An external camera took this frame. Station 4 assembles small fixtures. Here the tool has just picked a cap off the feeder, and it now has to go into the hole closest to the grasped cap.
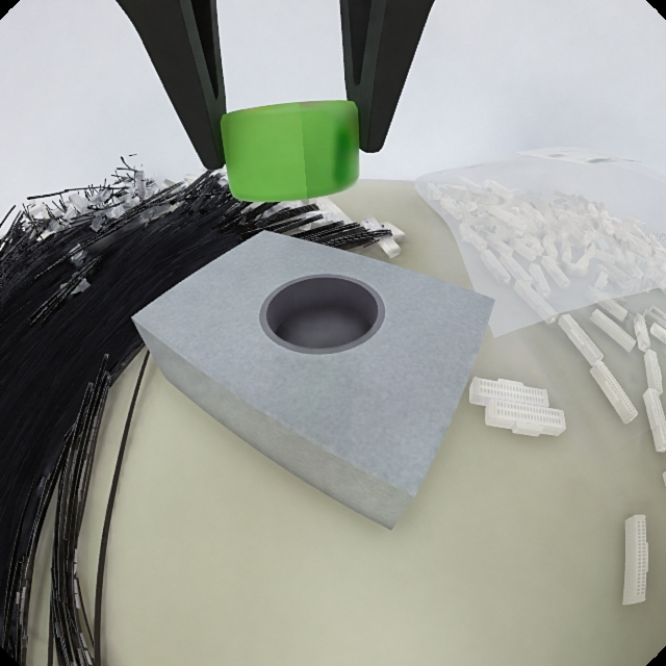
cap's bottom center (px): [294, 183]
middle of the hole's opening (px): [321, 308]
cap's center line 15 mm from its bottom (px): [289, 120]
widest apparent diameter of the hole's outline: 112 px
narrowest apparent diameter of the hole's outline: 71 px
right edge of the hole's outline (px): [377, 303]
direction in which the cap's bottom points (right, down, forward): [0.04, 0.75, 0.66]
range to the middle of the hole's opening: 8.8 cm
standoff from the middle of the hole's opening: 34.6 mm
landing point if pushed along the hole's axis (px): [306, 299]

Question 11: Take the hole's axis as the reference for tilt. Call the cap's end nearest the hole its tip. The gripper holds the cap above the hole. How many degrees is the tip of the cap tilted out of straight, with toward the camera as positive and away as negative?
+2°

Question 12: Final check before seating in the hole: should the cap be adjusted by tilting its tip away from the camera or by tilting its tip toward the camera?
It should be adjusted by tilting its tip 2° away from the camera.

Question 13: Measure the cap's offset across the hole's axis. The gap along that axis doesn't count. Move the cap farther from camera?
No

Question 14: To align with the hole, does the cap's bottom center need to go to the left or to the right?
right
